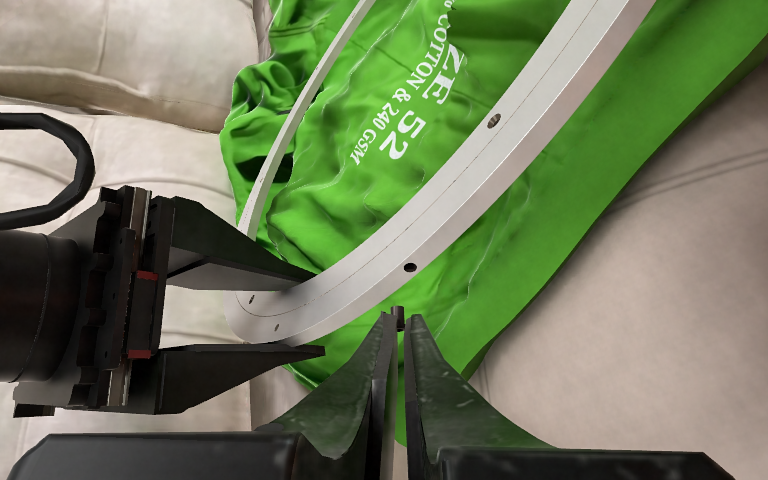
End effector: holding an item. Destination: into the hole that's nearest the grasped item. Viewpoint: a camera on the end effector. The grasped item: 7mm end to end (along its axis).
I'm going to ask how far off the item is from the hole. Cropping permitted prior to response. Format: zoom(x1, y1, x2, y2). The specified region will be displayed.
zoom(330, 240, 450, 360)
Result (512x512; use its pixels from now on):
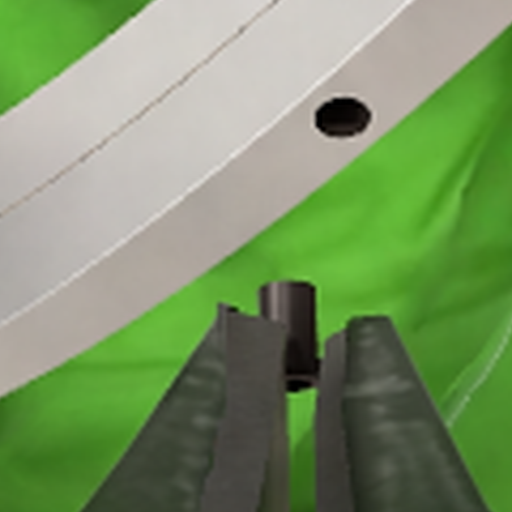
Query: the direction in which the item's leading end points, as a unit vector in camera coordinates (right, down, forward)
[-0.03, -0.89, 0.46]
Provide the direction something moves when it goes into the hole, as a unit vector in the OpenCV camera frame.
[-0.01, -0.66, 0.75]
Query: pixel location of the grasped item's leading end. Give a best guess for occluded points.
(286, 289)
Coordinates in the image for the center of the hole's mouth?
(342, 118)
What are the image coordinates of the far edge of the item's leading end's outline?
(287, 299)
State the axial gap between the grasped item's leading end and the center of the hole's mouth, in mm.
17.4 mm
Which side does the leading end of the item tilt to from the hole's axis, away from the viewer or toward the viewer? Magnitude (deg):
toward, 22 degrees
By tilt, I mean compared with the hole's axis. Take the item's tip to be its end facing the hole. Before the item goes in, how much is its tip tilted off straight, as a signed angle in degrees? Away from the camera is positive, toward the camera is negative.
-22°
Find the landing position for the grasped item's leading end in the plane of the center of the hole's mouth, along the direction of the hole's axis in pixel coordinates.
(279, 119)
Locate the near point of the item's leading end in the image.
(285, 279)
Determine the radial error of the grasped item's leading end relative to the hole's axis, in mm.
4.9 mm
